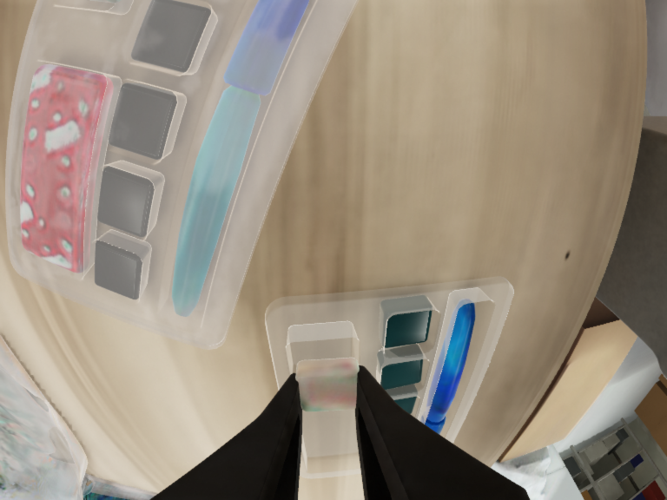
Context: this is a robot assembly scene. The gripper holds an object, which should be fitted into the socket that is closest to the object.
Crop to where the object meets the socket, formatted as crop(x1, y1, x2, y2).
crop(220, 280, 400, 460)
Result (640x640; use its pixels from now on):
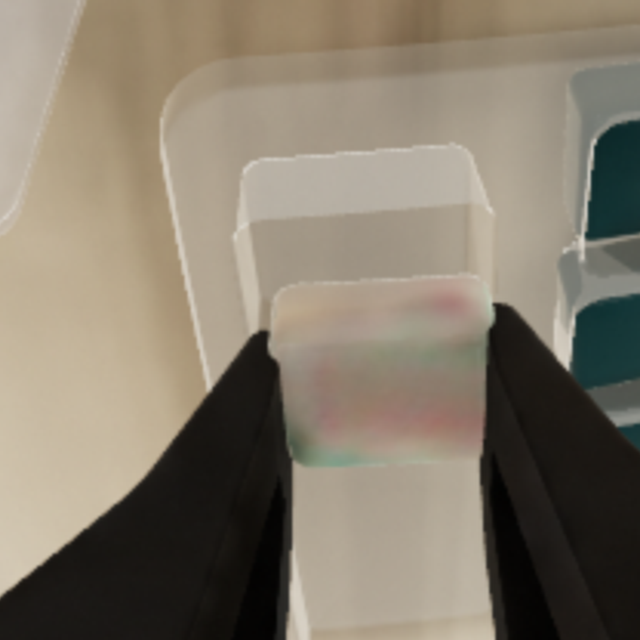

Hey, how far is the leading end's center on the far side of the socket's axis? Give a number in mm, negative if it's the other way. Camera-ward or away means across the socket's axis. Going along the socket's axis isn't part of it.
-9.5

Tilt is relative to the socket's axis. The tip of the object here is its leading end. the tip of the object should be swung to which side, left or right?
left

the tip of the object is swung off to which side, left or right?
right

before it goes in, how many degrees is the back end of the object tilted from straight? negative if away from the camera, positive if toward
+6°

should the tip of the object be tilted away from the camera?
no

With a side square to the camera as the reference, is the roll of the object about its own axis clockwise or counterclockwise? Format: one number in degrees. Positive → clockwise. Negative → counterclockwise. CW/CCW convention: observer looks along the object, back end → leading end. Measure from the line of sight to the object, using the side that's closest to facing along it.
-3

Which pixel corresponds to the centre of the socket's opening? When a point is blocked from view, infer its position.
(369, 299)

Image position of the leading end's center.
(386, 340)

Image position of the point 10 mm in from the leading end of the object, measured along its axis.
(387, 411)

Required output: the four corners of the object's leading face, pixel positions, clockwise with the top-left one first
(273, 276), (486, 263), (489, 396), (295, 407)

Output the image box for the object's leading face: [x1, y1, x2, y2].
[273, 263, 489, 407]

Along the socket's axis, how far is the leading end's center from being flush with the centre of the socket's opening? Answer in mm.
14.8 mm

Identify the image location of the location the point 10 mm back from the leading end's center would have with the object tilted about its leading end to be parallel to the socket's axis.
(396, 418)

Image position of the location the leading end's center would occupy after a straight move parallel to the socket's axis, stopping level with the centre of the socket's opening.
(372, 240)
